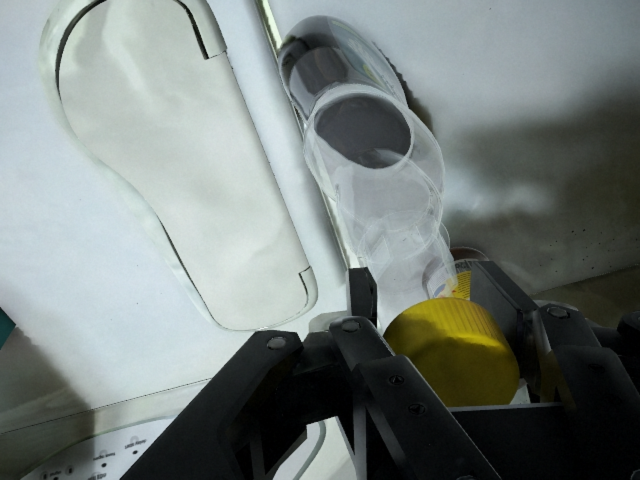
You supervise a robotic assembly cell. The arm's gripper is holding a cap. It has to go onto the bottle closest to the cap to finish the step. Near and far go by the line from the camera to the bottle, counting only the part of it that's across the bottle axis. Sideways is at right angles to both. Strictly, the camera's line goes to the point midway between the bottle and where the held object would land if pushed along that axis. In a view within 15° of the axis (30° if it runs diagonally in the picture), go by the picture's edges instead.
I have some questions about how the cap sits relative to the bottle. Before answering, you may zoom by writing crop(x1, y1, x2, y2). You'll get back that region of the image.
crop(280, 160, 550, 430)
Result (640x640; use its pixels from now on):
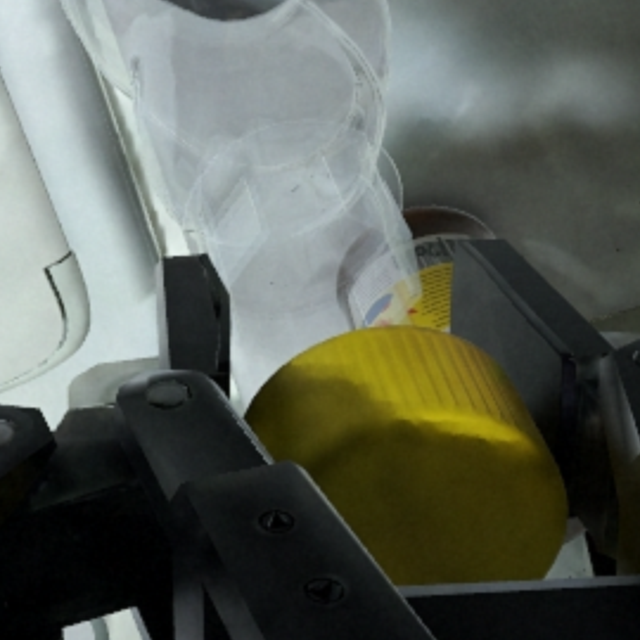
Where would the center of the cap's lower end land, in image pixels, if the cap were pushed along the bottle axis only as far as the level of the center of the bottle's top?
[325, 300]
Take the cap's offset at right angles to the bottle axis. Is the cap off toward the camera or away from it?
away
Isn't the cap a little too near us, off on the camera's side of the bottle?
No
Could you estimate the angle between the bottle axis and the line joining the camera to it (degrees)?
43°
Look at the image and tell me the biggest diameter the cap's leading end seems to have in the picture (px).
290 px
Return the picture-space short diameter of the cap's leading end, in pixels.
222 px
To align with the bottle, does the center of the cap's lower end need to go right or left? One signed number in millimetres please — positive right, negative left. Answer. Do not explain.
-0.1
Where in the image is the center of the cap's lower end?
[377, 443]
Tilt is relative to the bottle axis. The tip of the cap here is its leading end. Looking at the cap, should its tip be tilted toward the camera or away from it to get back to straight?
toward
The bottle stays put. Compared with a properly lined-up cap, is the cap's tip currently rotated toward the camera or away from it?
The tip is rotated 9° away from the camera.
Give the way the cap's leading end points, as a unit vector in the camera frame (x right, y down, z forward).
[-0.02, -0.45, 0.89]
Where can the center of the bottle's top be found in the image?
[321, 292]
